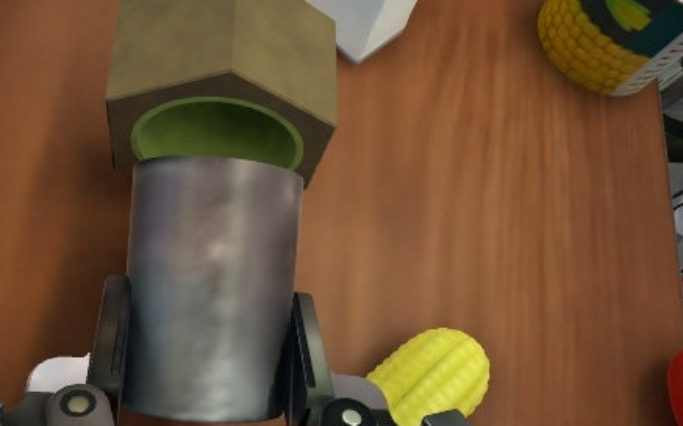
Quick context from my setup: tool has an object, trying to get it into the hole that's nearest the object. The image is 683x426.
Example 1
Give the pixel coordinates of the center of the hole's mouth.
(217, 150)
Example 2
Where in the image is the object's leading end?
(219, 175)
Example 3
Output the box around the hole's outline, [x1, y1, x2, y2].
[137, 101, 296, 188]
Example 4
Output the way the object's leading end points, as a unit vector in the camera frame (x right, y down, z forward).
[0.08, -1.00, 0.06]
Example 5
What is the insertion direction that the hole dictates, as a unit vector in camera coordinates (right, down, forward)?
[0.04, -0.93, 0.37]
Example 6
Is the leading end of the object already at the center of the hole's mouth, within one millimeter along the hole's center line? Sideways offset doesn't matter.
no
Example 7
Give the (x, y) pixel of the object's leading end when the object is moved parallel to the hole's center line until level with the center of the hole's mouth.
(222, 126)
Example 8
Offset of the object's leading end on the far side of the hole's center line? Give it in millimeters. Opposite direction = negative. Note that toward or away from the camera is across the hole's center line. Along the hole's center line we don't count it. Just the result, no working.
-12.1
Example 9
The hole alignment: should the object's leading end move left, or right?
left
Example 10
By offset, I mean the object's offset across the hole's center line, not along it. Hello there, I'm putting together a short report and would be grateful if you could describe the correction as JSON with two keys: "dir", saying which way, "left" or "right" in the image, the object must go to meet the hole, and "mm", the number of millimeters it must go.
{"dir": "left", "mm": 1.0}
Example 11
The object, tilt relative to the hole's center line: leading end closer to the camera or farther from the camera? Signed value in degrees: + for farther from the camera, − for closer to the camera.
-18.5
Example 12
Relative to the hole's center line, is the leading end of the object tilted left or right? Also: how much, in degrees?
right, 0.9°
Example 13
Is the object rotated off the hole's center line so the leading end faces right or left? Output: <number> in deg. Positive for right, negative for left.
0.9
